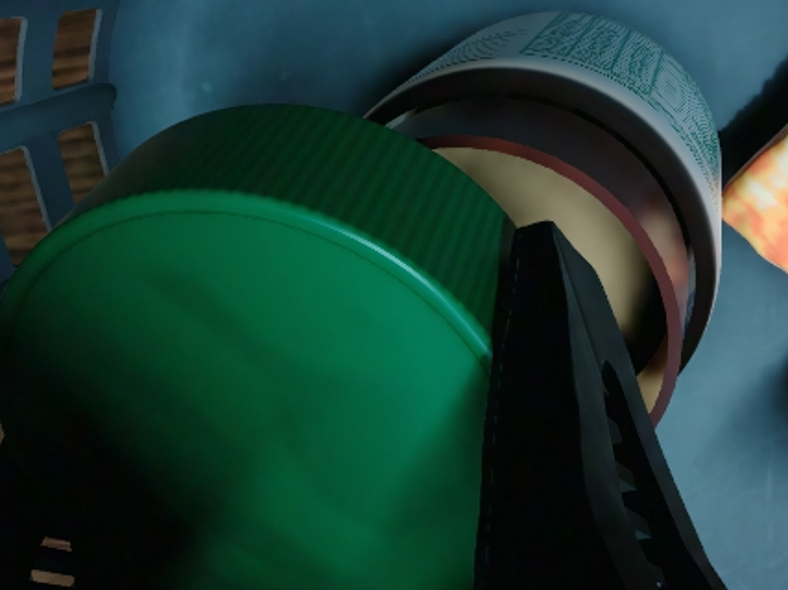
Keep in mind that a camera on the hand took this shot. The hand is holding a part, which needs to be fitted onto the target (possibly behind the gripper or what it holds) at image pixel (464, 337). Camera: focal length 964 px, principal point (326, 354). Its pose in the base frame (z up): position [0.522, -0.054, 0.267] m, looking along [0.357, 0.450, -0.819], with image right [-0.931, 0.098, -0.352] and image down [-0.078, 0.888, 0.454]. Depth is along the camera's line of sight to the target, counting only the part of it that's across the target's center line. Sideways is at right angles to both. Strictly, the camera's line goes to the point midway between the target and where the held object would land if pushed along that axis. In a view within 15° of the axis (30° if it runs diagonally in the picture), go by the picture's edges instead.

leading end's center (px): (305, 347)
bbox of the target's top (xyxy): [277, 139, 680, 506]
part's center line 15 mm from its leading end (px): (270, 415)
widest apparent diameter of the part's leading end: 510 px
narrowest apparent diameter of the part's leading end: 403 px
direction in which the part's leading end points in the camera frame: [0.27, -0.56, 0.79]
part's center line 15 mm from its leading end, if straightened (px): (260, 402)
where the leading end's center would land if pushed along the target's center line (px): (346, 297)
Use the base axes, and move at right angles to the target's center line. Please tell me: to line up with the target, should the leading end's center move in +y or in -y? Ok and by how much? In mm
5 mm +y
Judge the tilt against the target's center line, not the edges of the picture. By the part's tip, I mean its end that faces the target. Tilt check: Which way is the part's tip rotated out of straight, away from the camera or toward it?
The tip is rotated 3° toward the camera.
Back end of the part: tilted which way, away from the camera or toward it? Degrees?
Away from the camera, 3°
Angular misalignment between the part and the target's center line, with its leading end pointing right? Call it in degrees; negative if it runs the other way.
-7
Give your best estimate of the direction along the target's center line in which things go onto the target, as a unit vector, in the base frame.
[0.00, 0.00, -1.00]
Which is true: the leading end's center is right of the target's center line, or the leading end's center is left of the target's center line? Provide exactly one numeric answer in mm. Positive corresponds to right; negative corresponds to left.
-17
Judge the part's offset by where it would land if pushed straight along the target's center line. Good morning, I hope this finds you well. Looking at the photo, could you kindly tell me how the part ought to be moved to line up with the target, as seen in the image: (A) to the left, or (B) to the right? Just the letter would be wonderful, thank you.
B
